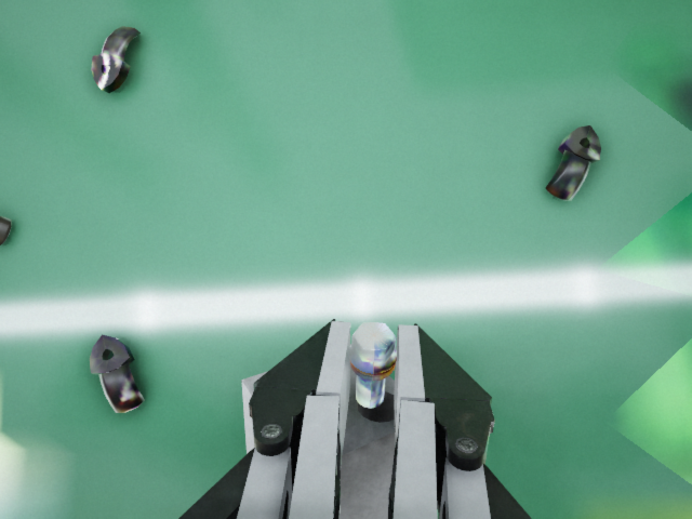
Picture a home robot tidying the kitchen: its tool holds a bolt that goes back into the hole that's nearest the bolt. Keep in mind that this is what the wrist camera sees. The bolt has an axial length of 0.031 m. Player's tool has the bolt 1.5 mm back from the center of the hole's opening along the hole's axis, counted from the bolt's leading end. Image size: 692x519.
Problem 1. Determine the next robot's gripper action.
Swing the bolt's back end 13° away from the camera, pivoting on its leading end. Shift the bolt 4 mm right and 2 mm towards the camera. Then slide it straight in.
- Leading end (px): [369, 397]
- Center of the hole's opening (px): [379, 405]
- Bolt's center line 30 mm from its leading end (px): [374, 337]
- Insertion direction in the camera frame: [-0.03, 0.90, 0.43]
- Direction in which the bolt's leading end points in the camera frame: [-0.01, 0.78, 0.62]
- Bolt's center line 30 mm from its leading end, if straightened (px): [374, 323]
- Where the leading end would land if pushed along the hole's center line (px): [369, 401]
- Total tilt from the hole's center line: 13°
